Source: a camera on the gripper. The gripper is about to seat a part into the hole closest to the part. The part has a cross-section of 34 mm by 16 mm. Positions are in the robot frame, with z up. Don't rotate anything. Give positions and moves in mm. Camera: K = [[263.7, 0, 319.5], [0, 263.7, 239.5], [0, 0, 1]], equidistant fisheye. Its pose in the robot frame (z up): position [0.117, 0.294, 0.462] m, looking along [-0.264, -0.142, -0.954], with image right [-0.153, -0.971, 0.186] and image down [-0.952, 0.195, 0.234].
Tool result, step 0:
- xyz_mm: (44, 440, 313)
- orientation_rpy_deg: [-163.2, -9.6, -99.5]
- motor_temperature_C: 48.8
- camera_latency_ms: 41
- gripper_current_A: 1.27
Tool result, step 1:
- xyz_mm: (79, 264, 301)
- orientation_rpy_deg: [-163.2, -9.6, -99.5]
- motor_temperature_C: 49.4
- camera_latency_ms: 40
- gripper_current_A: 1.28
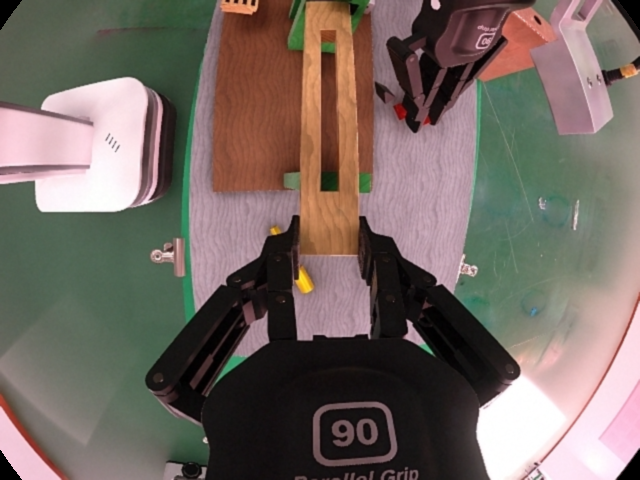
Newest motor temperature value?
49.4 C
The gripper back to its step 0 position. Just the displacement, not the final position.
(-35, 176, 12)
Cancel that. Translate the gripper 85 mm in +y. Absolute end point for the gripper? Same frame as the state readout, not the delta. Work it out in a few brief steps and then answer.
Now at (79, 264, 301)
Move by (0, 85, 0)
x: 79 + 0 = 79
y: 264 + 85 = 349
z: 301 + 0 = 301
Answer: (79, 349, 301)
